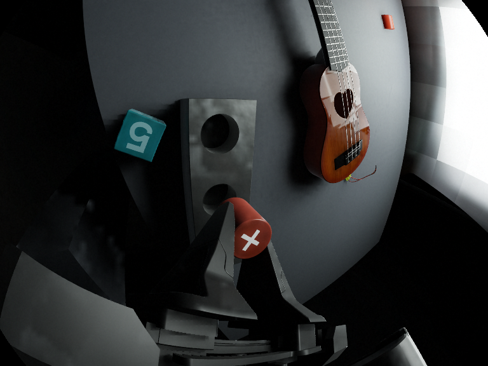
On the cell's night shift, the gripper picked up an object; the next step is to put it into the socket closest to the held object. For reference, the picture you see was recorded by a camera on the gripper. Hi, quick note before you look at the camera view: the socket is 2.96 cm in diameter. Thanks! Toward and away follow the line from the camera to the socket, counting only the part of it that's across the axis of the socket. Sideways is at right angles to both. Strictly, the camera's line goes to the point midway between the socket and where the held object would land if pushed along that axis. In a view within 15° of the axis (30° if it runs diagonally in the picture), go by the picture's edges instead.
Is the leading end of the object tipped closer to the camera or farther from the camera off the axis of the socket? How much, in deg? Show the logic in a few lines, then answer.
If it were straight, the object would be seen about 40° from end-on
It's seen about 36° from end-on
Its rear end leans 40 - 36 = 4° closer to the camera, so its leading end points farther from the camera
So: Farther, 4°
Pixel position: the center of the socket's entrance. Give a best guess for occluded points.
(220, 200)
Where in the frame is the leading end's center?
(232, 215)
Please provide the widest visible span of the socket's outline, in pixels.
36 px
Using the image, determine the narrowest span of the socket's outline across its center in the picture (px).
30 px
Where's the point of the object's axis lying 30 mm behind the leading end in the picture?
(250, 238)
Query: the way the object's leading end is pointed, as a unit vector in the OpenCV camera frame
[-0.42, -0.32, 0.85]
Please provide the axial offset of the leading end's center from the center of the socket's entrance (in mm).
23.9 mm
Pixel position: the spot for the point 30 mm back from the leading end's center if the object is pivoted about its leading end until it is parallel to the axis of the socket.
(252, 240)
